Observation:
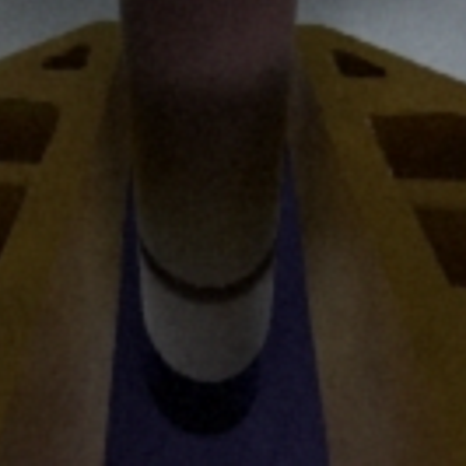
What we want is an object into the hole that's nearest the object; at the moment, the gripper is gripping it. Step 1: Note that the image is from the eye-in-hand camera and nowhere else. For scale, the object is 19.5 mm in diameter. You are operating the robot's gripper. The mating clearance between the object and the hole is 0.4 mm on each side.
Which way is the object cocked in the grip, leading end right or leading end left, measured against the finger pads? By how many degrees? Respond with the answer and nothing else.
0 degrees
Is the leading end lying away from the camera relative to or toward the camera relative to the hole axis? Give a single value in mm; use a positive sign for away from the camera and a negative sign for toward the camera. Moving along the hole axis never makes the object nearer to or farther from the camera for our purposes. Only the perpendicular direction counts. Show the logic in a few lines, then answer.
Leading end at (206, 304), hole at (200, 356)
Gap along the axis ≈ 20.5 mm
Pushed straight in, it lands at (195, 370)
Its miss has a component of 14.9 px toward the camera
Scale that way ≈ 7.13 px/mm
Offset = 14.9 / 7.13 = 2.1 mm
Final answer: -2.1
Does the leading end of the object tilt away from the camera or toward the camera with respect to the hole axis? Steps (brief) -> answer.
If it were straight, the object would be seen about 26° from end-on
It's seen about 24° from end-on
Its tail end leans 26 - 24 = 2° toward the camera, so its leading end points away from the camera
Final answer: away
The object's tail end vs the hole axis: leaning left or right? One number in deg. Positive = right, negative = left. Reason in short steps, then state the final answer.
Leading end at (206, 304)
50 mm back along its center line: (206, 87)
If it were straight, that would be at (240, 80)
The difference has a component of 32.2 px left
At about 8.39 px/mm, that's 32.2 / 8.39 = 3.8 mm
Its tail end leans asin(3.8 / 50) = 4° that way, so its leading end points right
Final answer: -4
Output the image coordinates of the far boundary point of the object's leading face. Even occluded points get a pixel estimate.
(216, 237)
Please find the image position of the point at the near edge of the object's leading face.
(194, 382)
